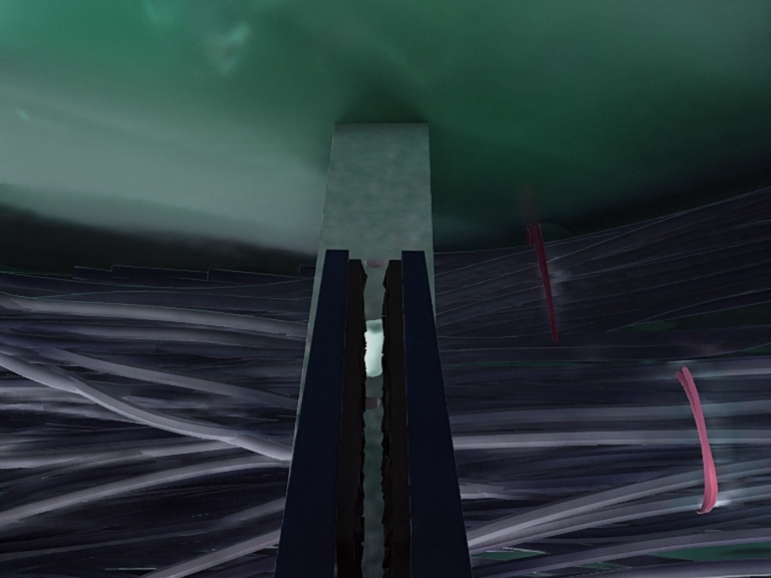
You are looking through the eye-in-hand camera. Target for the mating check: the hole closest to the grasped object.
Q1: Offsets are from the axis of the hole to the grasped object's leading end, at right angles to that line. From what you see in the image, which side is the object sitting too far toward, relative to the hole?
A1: The right
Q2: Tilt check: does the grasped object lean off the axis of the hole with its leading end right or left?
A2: left
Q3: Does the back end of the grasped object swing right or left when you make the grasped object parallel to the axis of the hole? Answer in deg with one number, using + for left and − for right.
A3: 4
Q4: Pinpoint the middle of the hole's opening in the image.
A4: (367, 403)
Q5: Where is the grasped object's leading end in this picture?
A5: (372, 376)
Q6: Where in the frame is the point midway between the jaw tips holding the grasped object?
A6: (374, 314)
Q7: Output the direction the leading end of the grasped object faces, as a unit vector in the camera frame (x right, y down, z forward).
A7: [-0.04, 0.73, 0.68]
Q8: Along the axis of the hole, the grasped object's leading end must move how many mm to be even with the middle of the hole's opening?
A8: 7.8 mm
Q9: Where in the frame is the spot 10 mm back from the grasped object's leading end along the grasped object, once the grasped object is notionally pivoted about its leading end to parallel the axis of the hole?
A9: (370, 339)
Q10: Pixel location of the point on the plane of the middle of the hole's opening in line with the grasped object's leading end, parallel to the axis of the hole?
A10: (373, 403)
